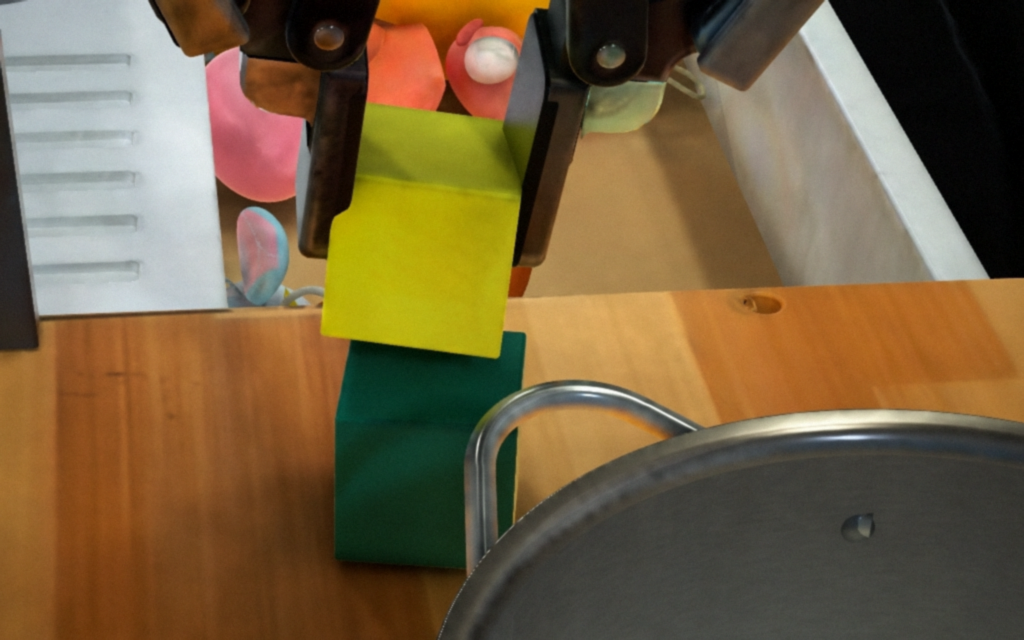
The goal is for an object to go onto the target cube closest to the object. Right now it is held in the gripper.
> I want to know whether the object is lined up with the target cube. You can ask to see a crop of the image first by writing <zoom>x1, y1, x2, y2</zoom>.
<zoom>140, 60, 620, 540</zoom>
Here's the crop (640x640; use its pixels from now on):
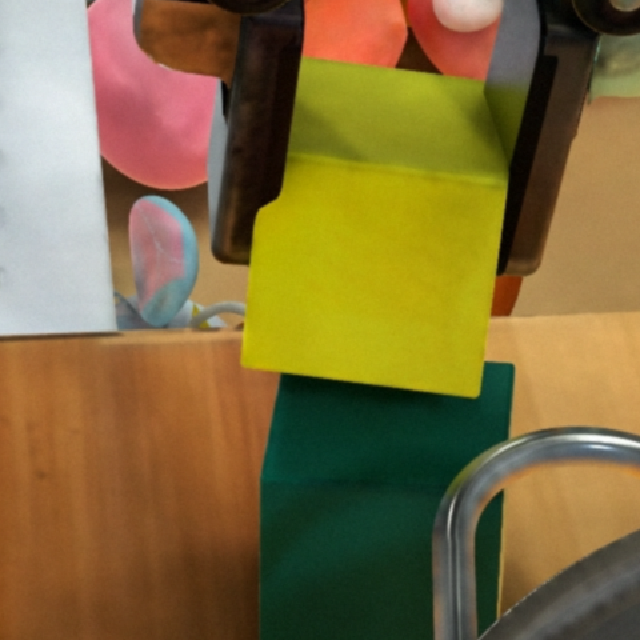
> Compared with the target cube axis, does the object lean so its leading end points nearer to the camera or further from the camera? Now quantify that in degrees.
Nearer, 4 degrees
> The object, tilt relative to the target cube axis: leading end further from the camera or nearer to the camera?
Nearer
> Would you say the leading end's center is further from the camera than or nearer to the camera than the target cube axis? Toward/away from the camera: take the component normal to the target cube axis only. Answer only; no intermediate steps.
Further
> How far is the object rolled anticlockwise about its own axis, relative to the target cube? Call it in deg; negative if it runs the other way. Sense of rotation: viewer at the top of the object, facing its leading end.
-1
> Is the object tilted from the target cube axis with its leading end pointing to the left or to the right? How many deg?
Left, 4 degrees
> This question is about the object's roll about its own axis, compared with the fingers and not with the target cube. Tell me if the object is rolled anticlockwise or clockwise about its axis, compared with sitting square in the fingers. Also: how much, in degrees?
Clockwise, 11 degrees
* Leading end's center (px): [369, 329]
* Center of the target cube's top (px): [391, 417]
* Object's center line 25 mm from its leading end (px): [391, 147]
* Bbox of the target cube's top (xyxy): [257, 345, 517, 494]
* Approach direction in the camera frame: [-0.04, 0.84, 0.54]
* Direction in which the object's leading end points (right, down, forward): [-0.12, 0.87, 0.47]
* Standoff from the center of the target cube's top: 8 mm
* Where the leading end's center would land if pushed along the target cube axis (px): [368, 380]
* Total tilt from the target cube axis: 6 degrees
